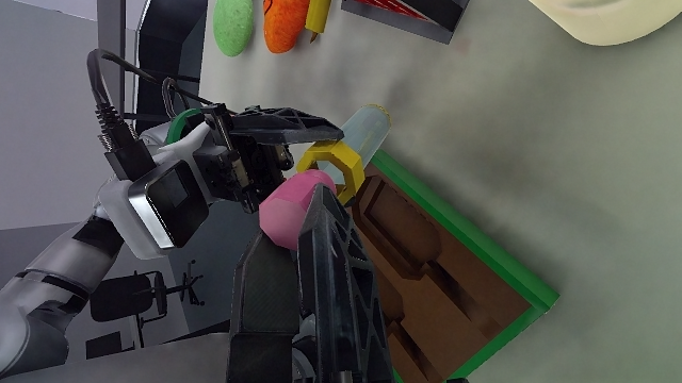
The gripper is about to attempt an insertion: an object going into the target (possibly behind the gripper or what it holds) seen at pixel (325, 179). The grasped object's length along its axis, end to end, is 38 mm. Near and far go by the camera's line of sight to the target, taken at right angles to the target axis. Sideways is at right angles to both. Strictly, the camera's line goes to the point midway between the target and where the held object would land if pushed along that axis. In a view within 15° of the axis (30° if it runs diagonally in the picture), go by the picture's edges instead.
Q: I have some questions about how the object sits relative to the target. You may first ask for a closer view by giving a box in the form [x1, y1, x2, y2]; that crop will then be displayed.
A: [240, 140, 360, 260]
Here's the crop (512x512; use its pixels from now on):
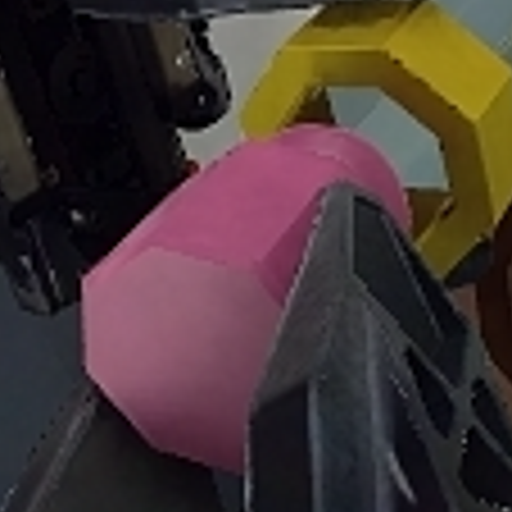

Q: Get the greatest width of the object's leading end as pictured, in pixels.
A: 159

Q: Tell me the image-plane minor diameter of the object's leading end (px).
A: 130

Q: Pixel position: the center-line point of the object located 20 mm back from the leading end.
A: (272, 274)

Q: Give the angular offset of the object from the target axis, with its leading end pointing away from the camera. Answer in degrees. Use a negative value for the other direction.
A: 11

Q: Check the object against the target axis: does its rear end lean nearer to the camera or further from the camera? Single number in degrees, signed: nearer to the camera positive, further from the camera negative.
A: 11

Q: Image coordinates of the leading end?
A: (335, 194)

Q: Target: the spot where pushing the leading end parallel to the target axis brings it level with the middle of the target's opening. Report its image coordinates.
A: (360, 164)

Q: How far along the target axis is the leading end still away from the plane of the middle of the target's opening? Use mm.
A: 7 mm
